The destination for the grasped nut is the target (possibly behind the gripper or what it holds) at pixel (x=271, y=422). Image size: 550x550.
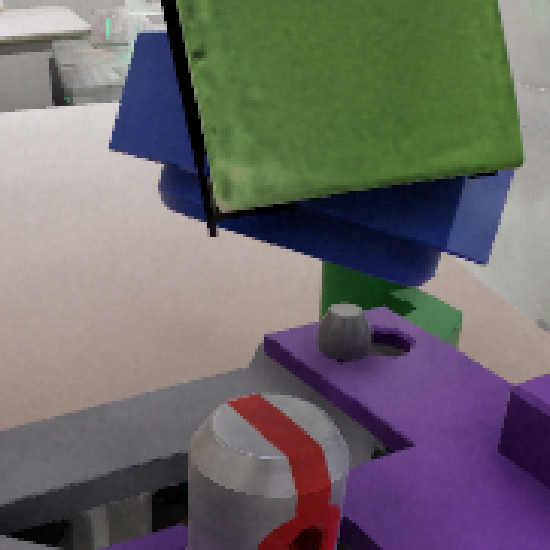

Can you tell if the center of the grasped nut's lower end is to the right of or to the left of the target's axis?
Right
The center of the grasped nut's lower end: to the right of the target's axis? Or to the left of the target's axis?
Right
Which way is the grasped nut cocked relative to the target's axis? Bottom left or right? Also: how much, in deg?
Left, 15°
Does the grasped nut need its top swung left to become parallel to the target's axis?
Yes
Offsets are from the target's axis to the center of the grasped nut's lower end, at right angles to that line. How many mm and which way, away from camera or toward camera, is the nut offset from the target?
8.1 mm away from the camera.
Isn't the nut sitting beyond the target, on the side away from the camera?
Yes
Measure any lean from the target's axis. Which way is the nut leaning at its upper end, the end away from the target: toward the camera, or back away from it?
Back away from it
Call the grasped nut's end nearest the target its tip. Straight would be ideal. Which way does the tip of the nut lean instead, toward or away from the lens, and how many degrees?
Toward the lens, 16°
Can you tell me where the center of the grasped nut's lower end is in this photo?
(292, 243)
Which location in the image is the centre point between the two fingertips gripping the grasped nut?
(336, 195)
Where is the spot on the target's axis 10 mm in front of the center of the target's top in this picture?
(276, 328)
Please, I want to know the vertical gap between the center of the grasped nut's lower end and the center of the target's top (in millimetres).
15.4 mm
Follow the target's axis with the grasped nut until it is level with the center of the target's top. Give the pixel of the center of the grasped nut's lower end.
(286, 383)
